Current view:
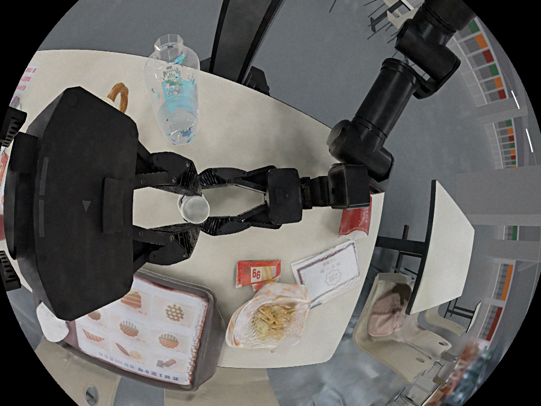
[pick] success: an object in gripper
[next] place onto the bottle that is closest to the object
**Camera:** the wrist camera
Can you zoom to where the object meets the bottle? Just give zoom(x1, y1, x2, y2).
zoom(150, 170, 250, 270)
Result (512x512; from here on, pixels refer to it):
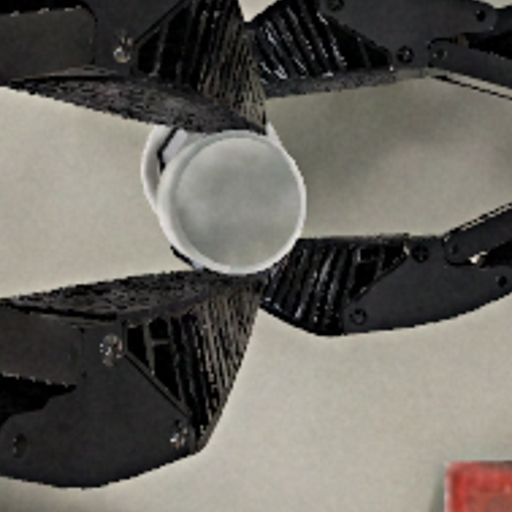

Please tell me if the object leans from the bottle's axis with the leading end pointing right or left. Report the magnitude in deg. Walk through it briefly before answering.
Leading end at (218, 201)
20 mm back along its center line: (233, 202)
If it were straight, that would be at (213, 200)
The difference has a component of 20.2 px right
At about 5.1 px/mm, that's 20.2 / 5.1 = 4.0 mm
Its back end leans asin(4.0 / 20) = 12° that way, so its leading end points left
Answer: 12° left

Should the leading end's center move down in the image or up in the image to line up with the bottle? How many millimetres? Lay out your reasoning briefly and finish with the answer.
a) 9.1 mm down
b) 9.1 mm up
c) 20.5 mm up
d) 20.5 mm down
Leading end at (218, 201), bottle at (202, 161)
Gap along the axis ≈ 14.8 mm
Pushed straight on, it lands at (221, 202)
Its miss has a component of 40.7 px down in the image
Scale that way ≈ 4.45 px/mm
Offset = 40.7 / 4.45 = 9.1 mm
Answer: b

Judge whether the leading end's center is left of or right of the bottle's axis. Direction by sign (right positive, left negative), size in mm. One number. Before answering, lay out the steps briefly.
Leading end at (218, 201), bottle at (202, 161)
Gap along the axis ≈ 14.8 mm
Pushed straight on, it lands at (221, 202)
Its miss has a component of 19.1 px right
Scale that way ≈ 4.32 px/mm
Offset = 19.1 / 4.32 = 4.4 mm
Answer: 4.4
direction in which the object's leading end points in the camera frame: [-0.53, 0.03, 0.85]
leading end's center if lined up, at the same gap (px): (198, 157)
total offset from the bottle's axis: 10.2 mm
